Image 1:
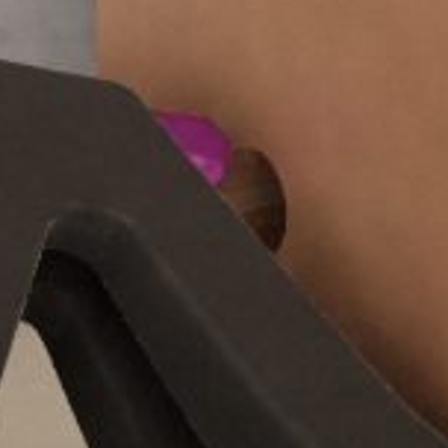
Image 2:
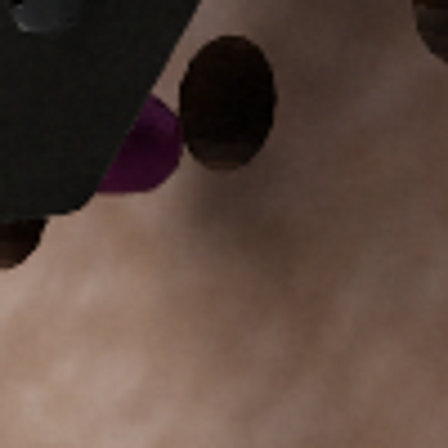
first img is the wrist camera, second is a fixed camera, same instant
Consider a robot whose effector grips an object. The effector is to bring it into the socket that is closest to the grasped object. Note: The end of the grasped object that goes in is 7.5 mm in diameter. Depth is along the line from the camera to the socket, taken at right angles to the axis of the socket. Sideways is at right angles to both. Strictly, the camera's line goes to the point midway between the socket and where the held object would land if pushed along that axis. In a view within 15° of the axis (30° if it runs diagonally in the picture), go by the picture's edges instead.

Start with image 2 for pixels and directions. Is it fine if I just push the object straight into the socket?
Not yet. Swing the object's tail end 4° up in the image and 9° towards the camera, pivoting on its leading end. Shift the object 3.3 mm up in the image and 3.0 mm towards the camera. Then slide it straight in.
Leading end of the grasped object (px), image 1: (214, 156)
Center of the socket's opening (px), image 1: (253, 202)
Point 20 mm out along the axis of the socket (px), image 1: (32, 244)
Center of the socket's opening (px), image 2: (226, 103)
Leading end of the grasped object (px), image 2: (161, 143)
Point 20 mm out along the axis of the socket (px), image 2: (23, 78)
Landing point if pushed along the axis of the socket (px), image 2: (190, 146)
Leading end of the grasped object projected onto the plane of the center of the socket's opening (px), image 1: (242, 151)
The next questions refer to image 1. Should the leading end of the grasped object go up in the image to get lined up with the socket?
No
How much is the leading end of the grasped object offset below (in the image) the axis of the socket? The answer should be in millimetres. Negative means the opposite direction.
-4.5
